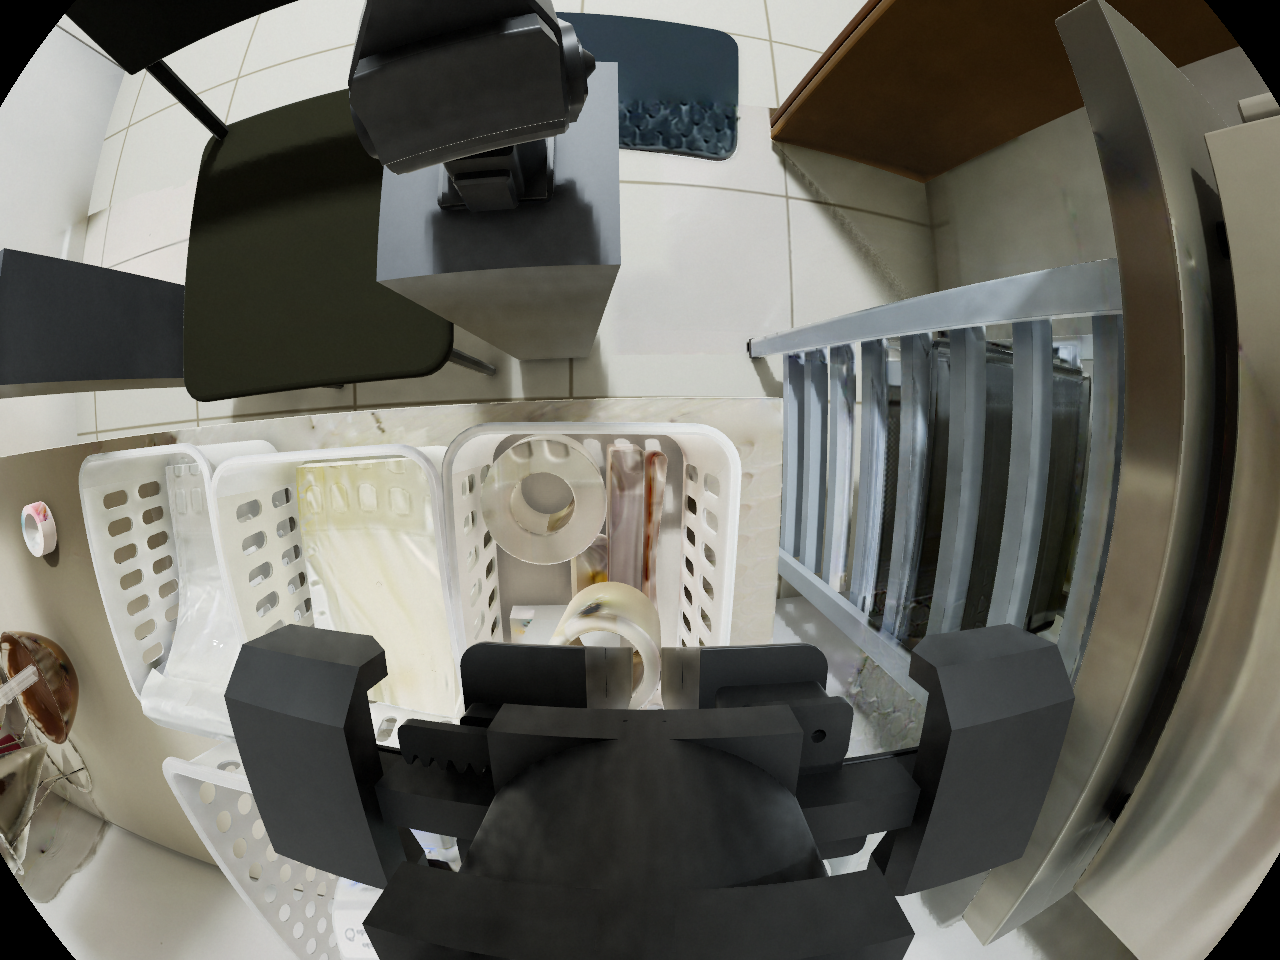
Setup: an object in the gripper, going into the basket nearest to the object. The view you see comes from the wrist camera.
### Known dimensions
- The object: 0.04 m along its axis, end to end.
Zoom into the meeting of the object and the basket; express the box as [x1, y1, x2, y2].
[300, 280, 980, 960]
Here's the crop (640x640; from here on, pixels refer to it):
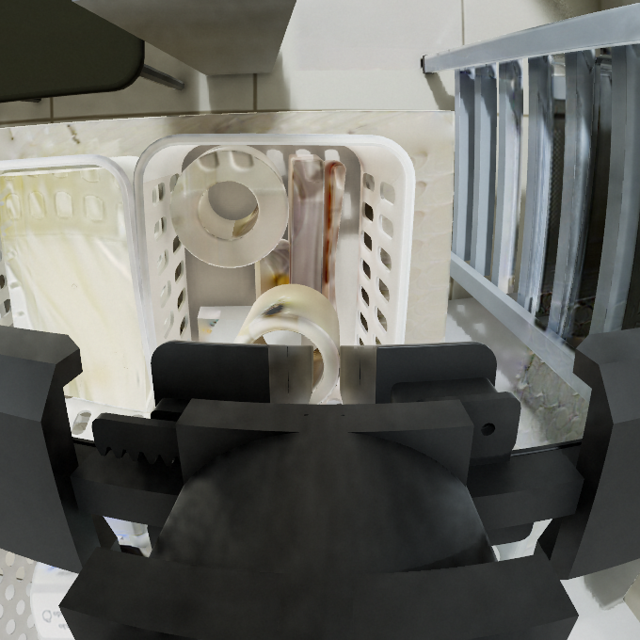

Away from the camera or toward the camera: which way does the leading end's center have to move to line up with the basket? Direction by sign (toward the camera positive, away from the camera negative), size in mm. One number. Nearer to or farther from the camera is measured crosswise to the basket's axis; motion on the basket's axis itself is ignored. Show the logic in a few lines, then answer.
Leading end at [293, 327], basket at [276, 314]
Gap along the axis ≈ 10.8 mm
Pushed straight in, it lands at [291, 317]
Its miss has a component of 4.0 px away from the camera
Scale that way ≈ 1.98 px/mm
Offset = 4.0 / 1.98 = 2.0 mm
Answer: +2.0

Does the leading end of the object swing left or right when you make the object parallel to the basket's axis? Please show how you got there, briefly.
Leading end at [293, 327]
10 mm back along its center line: [291, 336]
If it were straight, that would be at [294, 338]
The difference has a component of 3.3 px left
At about 2.42 px/mm, that's 3.3 / 2.42 = 1.4 mm
Its back end leans asin(1.4 / 10) = 8° that way, so its leading end points right
Answer: Left

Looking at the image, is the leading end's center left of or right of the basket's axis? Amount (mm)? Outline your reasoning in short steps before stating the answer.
Leading end at [293, 327], basket at [276, 314]
Gap along the axis ≈ 10.8 mm
Pushed straight in, it lands at [291, 317]
Its miss has a component of 14.5 px right
Scale that way ≈ 2.21 px/mm
Offset = 14.5 / 2.21 = 6.6 mm
Answer: Right, 6.6 mm

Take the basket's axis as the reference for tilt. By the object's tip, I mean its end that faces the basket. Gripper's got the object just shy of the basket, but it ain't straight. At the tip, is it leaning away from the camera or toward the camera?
Away

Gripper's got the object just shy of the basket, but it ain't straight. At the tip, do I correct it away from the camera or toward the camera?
Toward

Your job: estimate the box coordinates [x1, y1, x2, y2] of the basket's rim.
[140, 144, 409, 444]

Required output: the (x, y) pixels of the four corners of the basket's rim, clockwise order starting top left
[140, 144], [409, 145], [387, 436], [169, 444]

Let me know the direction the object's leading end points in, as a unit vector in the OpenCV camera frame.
[0.03, -0.07, 1.00]

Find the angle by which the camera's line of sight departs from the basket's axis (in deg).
25 deg

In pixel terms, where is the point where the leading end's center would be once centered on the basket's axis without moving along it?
[277, 325]
